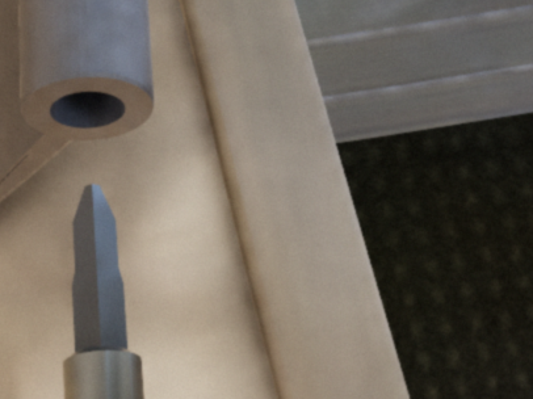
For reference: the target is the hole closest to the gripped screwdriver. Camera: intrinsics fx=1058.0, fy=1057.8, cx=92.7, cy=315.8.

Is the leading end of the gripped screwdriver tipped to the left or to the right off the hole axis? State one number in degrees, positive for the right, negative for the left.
-1
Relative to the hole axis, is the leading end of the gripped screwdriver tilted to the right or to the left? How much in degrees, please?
1° left
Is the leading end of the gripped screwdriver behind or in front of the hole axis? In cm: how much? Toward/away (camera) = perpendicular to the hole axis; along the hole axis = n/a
0.8 cm in front
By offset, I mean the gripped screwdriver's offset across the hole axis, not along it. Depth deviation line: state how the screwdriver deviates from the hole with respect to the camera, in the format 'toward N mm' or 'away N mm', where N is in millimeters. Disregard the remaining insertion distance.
toward 8 mm
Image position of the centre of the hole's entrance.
(87, 110)
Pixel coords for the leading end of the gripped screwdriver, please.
(92, 187)
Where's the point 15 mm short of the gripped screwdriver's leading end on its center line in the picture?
(98, 306)
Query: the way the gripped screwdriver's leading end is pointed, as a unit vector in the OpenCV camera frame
[-0.05, -0.95, 0.32]
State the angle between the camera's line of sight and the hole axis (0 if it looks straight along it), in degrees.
62
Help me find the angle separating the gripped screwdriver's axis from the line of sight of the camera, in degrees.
64
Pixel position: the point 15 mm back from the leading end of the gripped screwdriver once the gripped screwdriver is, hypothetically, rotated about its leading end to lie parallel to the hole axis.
(97, 307)
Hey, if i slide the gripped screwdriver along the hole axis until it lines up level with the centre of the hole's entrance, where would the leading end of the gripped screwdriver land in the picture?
(88, 80)
